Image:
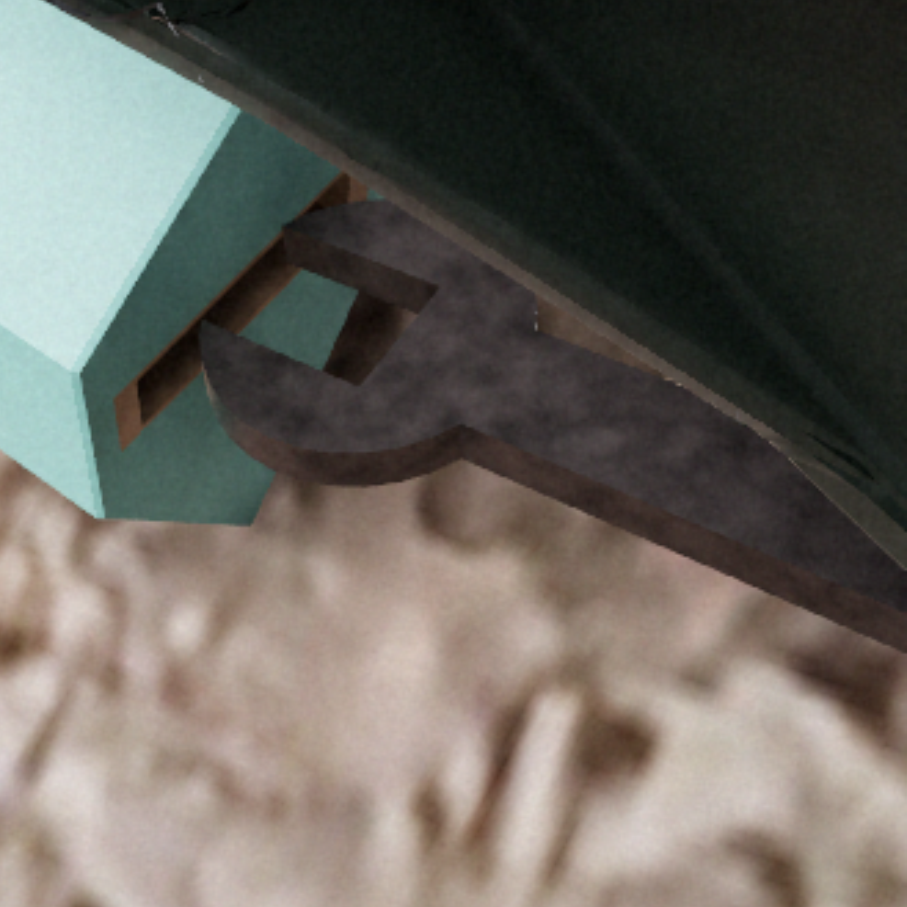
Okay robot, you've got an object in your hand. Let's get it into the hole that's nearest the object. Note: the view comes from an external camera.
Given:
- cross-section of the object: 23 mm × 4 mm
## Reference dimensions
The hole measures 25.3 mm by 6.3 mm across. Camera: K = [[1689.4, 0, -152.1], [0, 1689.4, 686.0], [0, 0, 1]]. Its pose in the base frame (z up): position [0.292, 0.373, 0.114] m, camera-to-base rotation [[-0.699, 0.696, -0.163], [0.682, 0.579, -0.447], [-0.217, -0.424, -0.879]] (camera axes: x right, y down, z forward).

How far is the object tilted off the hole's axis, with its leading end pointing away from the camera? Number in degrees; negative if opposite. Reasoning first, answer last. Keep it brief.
If it were straight, the object would be seen about 66° from end-on
It's seen about 63° from end-on
Its tail end leans 66 - 63 = 3° nearer to the camera, so its leading end points further from the camera
=> 3

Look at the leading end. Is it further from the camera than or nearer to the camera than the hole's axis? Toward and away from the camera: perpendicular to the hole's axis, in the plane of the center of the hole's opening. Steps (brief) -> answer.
Leading end at [245, 290], hole at [245, 297]
Gap along the axis ≈ 2.8 mm
Pushed straight in, it lands at [216, 272]
Its miss has a component of 38.0 px nearer to the camera
Scale that way ≈ 5.26 px/mm
Offset = 38.0 / 5.26 = 7.2 mm
=> Nearer

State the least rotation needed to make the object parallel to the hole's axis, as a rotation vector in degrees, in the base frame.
[-7, 0, -5]

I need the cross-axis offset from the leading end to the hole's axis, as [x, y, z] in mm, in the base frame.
[-3.3, 0.0, -6.5]

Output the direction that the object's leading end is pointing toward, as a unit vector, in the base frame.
[0.08, -0.99, -0.11]

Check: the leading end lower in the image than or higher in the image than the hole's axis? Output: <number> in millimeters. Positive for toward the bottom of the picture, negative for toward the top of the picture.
-0.4

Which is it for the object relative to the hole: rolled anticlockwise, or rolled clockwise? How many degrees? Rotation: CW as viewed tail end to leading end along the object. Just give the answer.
0 degrees

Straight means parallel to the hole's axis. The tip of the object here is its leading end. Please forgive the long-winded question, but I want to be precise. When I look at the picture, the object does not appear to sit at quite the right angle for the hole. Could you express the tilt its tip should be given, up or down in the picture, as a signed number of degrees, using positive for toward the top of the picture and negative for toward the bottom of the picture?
+7°

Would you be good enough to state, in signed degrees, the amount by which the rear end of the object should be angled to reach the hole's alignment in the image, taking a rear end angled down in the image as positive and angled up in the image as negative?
+7°

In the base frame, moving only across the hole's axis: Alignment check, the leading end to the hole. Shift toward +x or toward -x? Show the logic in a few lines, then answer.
Move toward the bottom of the picture ≈ 0.4 mm, along [0.86, 0.00, -0.51]
Move further from the camera ≈ 7.2 mm, along [-0.51, 0.00, -0.86]
x: 0.4 × 0.86 + 7.2 × -0.51 = -3.3 mm
=> -x
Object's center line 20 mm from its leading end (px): [486, 389]
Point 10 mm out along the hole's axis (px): [347, 359]
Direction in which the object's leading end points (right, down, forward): [-0.71, -0.47, 0.53]
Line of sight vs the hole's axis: 66 degrees
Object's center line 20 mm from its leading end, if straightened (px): [470, 426]
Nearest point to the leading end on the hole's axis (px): [273, 314]
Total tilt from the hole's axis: 8 degrees
